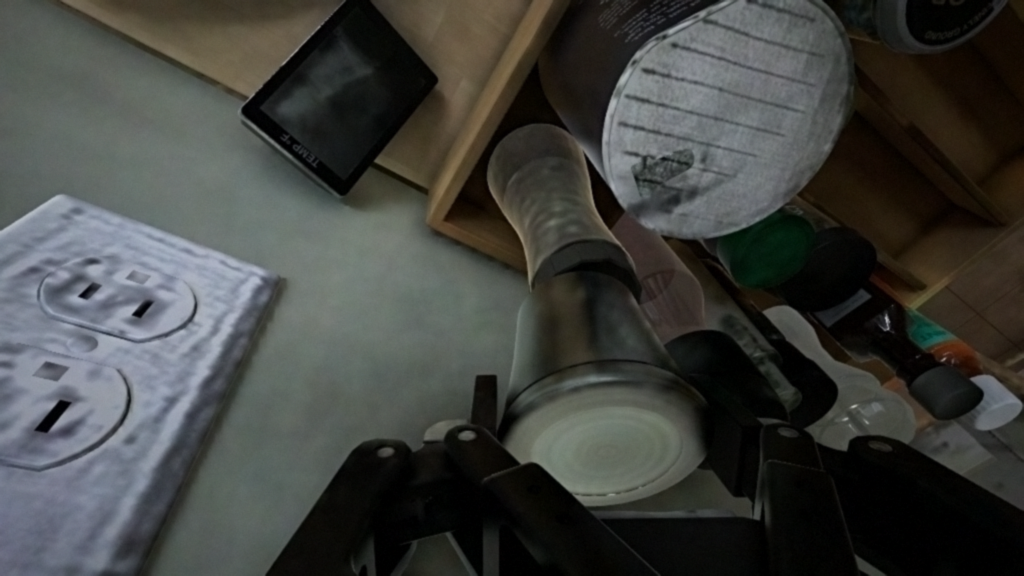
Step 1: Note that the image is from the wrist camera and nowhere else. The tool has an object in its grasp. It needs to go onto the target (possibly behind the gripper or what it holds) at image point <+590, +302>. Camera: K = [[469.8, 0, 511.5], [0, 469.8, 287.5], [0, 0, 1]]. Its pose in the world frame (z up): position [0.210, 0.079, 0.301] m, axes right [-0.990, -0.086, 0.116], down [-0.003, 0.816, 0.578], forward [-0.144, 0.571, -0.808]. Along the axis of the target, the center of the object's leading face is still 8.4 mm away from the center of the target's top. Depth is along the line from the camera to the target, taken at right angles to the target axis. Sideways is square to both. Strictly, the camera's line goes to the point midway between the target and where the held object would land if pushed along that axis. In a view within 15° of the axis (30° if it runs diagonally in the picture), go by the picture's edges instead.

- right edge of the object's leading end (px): (635, 301)
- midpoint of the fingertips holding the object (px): (587, 393)
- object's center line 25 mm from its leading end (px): (586, 365)
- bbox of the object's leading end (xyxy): [517, 270, 637, 361]
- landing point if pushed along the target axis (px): (572, 306)
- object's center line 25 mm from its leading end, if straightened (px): (593, 363)
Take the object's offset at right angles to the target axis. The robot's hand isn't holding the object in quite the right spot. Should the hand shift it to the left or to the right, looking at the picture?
It should shift it to the right.
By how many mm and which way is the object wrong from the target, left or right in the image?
7.5 mm left
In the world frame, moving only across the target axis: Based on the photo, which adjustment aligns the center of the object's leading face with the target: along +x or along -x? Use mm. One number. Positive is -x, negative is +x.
7.3
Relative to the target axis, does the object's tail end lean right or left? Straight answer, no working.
left
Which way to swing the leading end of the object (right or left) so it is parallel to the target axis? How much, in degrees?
5° left
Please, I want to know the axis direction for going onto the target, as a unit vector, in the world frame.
[0.00, 0.00, -1.00]
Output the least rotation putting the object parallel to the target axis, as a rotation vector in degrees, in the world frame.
[2, -5, 0]
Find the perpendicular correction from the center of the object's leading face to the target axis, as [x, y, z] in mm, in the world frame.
[-7.3, -2.2, 0.0]
